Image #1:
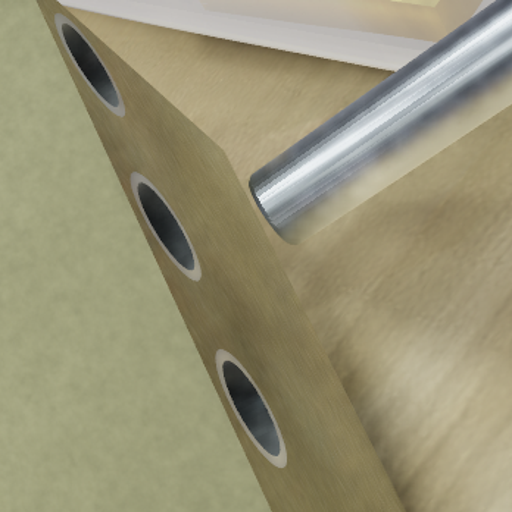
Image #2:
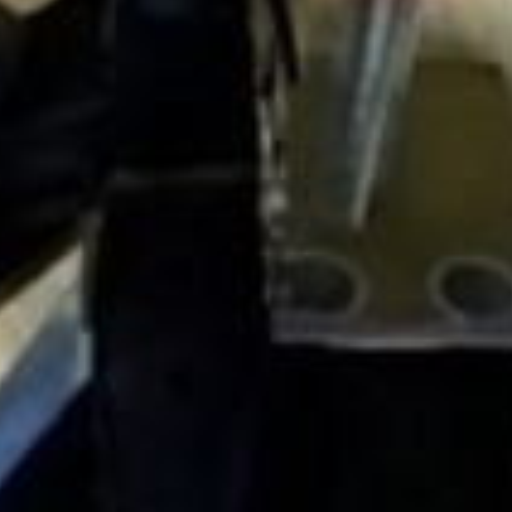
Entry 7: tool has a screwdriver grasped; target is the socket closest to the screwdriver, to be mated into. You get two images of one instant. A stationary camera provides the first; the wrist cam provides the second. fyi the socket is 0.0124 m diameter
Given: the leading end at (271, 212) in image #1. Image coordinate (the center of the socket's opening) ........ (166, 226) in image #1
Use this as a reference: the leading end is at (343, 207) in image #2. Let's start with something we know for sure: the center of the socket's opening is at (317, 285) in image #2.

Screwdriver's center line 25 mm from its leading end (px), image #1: (460, 82)
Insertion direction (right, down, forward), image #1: [-0.79, 0.46, 0.40]
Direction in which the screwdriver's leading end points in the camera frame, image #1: [-0.74, 0.49, 0.45]
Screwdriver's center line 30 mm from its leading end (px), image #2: (373, 53)
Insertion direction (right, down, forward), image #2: [-0.13, 0.73, 0.67]
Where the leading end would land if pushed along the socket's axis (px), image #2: (333, 258)
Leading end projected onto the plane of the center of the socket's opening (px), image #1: (195, 259)

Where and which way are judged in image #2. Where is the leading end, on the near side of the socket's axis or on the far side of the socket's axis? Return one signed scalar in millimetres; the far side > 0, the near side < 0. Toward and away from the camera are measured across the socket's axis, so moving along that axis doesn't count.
6.5

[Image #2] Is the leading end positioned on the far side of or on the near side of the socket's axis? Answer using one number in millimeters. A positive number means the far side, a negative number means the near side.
6.5

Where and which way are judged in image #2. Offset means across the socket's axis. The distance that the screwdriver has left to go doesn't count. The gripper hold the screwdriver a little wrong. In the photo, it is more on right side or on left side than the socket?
Right side

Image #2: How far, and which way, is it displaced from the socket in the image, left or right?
1.6 mm right

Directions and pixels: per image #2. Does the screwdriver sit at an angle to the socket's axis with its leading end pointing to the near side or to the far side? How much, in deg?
Far side, 4 deg
